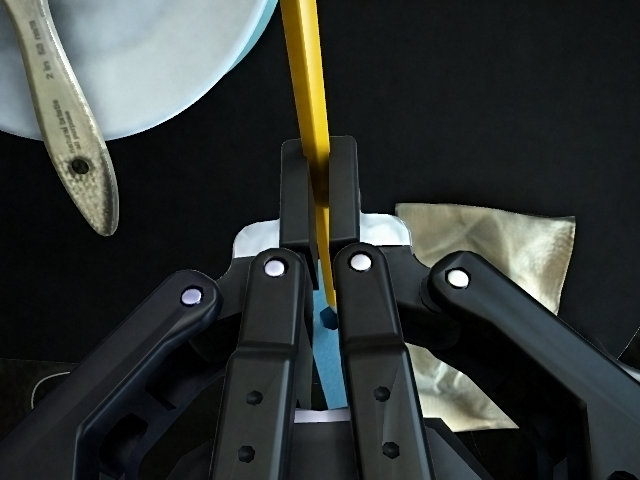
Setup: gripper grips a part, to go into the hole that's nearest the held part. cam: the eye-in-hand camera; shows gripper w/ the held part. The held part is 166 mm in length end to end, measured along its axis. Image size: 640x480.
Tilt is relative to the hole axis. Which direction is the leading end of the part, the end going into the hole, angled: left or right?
left
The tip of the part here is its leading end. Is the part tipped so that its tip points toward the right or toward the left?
Its tip points toward the left.
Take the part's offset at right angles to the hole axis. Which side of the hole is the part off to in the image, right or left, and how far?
Right, 2.1 mm
